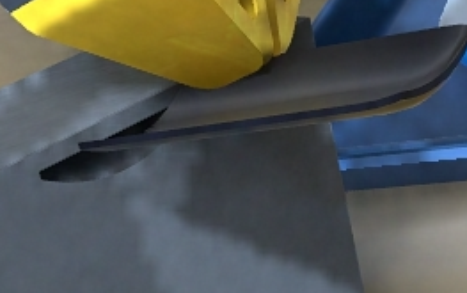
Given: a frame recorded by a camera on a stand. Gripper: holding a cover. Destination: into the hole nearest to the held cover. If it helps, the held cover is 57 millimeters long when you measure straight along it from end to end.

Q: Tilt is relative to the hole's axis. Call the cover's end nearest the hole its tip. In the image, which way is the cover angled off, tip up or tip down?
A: Tip down

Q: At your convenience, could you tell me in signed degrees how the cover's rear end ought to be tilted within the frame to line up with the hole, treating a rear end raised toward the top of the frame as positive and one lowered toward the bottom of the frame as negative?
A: -12.7°

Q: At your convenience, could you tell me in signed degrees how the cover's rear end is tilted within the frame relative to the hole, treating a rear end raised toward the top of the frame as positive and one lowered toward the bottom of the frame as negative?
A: +12.7°

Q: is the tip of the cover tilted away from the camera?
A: no

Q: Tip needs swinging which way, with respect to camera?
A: Away from the camera.

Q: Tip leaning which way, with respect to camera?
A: Toward the camera.

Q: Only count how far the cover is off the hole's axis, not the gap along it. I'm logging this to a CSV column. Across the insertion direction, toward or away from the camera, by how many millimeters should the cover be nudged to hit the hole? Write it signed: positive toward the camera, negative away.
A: -1.9

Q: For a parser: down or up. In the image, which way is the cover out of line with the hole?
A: up

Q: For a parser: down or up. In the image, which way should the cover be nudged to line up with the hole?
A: down
